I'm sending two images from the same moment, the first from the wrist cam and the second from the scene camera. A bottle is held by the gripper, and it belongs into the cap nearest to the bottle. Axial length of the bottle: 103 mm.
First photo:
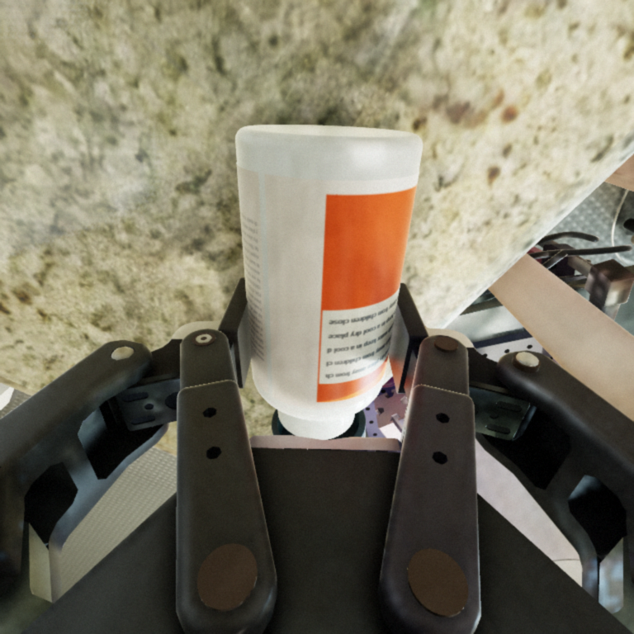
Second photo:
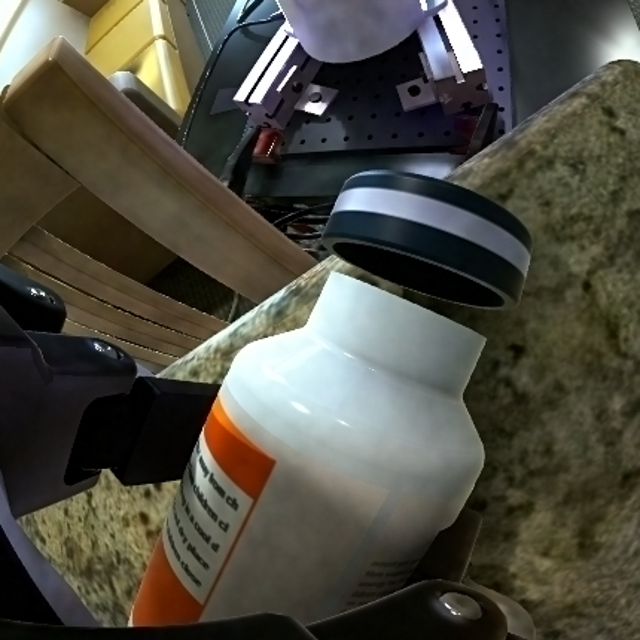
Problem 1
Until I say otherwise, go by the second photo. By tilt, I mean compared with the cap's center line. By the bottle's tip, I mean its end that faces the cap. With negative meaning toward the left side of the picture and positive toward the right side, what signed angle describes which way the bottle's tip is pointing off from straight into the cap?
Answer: +5°
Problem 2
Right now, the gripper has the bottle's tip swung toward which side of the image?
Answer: Right
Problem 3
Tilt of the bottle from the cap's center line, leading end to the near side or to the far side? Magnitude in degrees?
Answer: Near side, 2°
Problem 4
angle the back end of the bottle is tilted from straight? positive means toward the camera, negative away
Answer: -2°
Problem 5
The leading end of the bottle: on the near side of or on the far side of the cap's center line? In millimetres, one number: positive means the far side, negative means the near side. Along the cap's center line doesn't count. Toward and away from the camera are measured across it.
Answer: -1.1
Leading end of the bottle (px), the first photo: (316, 409)
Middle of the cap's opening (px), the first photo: (318, 418)
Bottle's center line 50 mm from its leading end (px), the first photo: (321, 303)
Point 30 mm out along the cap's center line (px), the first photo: (314, 362)
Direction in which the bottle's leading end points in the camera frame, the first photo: [-0.04, 0.86, 0.51]
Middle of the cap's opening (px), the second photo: (417, 278)
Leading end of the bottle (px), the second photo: (408, 307)
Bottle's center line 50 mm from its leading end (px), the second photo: (301, 525)
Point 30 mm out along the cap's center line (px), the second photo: (363, 424)
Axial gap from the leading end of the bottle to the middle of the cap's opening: 6.0 mm
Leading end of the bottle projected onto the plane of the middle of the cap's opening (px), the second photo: (418, 277)
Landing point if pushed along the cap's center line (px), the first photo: (317, 419)
